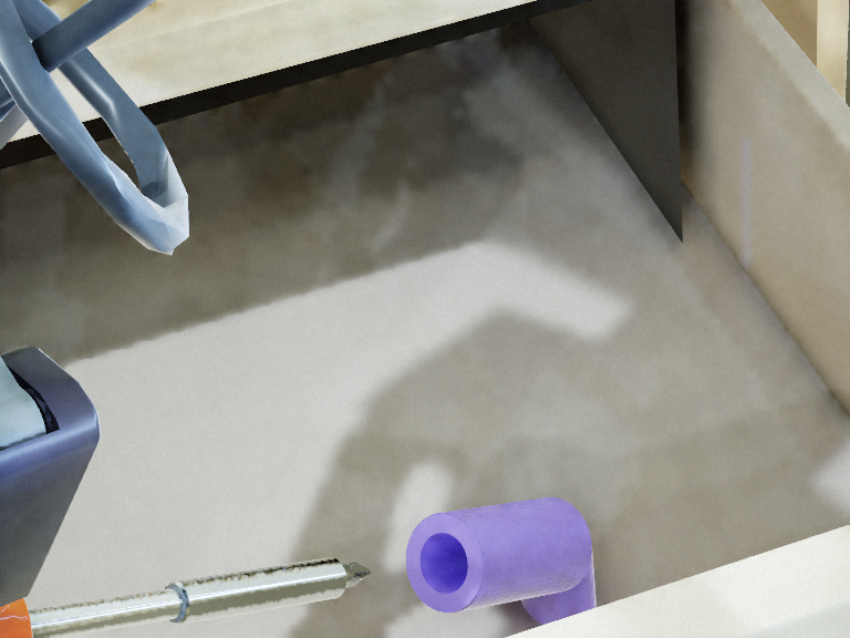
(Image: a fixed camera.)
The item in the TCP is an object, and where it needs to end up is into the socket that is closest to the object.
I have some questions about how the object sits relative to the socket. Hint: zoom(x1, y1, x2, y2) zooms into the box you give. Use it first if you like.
zoom(270, 378, 530, 638)
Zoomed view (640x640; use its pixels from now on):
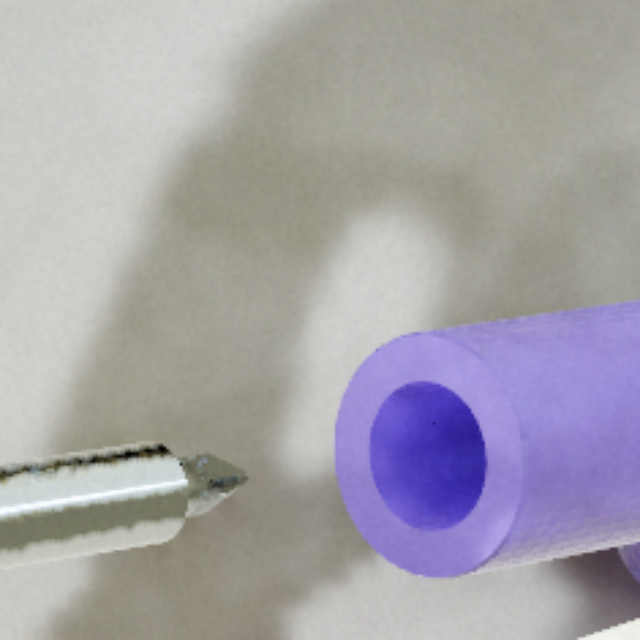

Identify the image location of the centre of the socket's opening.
[427, 456]

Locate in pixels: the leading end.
[245, 477]

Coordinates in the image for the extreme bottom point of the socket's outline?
[440, 531]

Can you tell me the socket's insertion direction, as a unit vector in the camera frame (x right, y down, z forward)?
[0.63, -0.03, 0.77]

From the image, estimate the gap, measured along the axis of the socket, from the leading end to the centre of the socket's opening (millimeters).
29 mm

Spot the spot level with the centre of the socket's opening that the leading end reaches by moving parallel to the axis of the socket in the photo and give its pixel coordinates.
[438, 445]

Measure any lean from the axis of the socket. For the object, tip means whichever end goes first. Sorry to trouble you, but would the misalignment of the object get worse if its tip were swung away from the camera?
No

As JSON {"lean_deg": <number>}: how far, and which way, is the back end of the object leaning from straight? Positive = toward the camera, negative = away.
{"lean_deg": -6.5}

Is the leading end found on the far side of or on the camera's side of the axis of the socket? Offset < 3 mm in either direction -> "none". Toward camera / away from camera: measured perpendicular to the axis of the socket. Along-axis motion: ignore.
none

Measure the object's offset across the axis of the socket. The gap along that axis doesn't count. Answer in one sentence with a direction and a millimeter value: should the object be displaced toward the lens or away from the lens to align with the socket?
It should be displaced 2 mm away from the lens.
